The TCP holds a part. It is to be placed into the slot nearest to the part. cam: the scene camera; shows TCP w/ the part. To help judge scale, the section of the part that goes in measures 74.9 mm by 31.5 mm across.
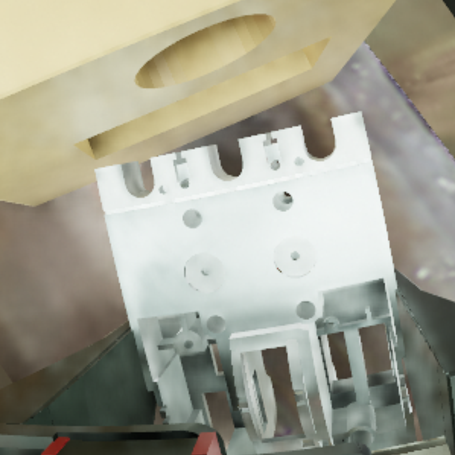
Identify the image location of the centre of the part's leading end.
(232, 141)

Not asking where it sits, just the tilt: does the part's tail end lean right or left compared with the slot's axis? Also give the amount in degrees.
left, 12°

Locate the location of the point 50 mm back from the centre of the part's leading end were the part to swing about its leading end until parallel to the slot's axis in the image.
(302, 296)

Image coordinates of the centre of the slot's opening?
(205, 102)

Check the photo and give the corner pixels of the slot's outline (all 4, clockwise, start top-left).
(72, 144), (332, 35), (312, 68), (95, 160)

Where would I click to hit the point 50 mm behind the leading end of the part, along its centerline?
(267, 303)

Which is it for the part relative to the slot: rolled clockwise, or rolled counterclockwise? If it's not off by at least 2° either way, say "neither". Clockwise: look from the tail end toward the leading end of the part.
counterclockwise

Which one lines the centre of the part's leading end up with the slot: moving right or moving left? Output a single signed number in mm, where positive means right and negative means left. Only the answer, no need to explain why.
-2.4

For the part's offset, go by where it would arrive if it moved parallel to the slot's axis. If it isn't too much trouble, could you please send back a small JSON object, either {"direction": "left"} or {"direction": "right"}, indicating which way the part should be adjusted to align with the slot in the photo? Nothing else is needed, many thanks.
{"direction": "left"}

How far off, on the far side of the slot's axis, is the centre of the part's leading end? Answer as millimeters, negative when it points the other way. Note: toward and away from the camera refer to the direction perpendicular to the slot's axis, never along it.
2.5

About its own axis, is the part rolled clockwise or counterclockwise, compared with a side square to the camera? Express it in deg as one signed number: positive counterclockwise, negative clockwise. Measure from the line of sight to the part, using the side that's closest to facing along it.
10

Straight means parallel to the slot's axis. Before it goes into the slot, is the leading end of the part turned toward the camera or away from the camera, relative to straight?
toward

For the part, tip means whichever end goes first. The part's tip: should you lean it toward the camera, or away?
away

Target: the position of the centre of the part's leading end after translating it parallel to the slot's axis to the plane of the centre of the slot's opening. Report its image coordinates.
(214, 100)

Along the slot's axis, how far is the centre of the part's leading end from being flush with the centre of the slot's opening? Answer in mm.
13.1 mm
